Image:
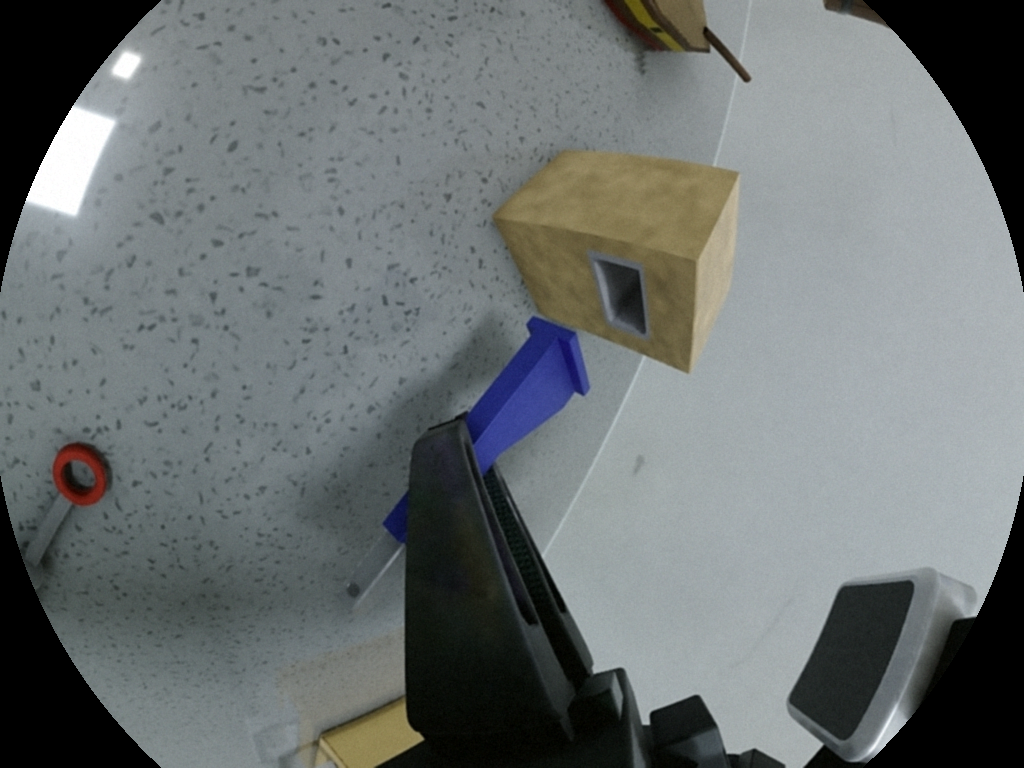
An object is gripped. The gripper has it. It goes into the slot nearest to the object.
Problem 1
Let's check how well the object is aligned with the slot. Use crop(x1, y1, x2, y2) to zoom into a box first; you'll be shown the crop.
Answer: crop(240, 50, 820, 630)
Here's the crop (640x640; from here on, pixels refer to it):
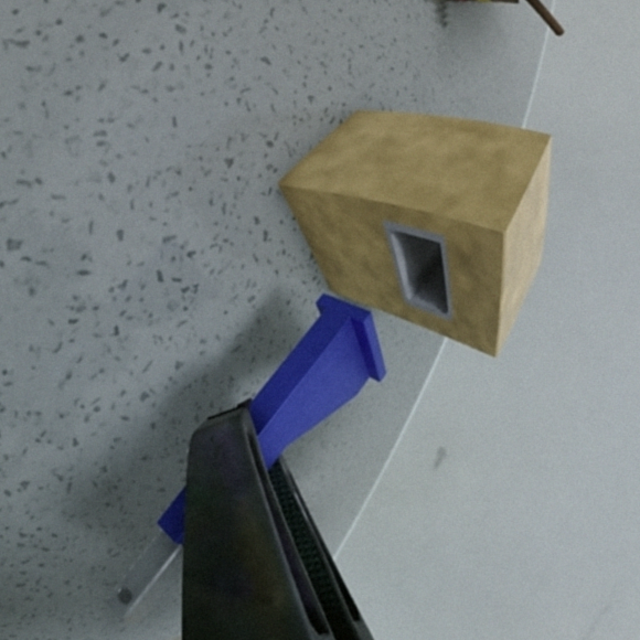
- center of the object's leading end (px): (358, 337)
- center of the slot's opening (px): (421, 274)
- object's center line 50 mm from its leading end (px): (253, 475)
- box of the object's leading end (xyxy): [323, 292, 387, 375]
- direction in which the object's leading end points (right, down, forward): [0.60, -0.76, 0.26]
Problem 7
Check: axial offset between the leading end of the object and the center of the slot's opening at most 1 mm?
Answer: no
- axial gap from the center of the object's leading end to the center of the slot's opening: 28.5 mm
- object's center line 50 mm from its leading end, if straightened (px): (256, 477)
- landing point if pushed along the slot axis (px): (405, 270)
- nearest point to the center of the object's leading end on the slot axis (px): (374, 343)
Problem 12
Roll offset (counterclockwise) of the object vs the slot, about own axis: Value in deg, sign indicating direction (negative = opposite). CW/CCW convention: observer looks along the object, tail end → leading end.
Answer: -2
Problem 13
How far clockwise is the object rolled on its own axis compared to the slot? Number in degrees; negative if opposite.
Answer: 2
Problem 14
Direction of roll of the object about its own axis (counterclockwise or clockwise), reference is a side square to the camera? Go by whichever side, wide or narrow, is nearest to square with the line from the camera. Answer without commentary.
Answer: counterclockwise
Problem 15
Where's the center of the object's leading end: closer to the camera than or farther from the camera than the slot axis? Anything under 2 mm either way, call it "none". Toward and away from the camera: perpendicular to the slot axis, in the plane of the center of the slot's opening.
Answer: farther
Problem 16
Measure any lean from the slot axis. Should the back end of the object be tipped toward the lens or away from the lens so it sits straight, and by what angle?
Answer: Away from the lens, 3°
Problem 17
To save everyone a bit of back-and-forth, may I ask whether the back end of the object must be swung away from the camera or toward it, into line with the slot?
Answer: Away
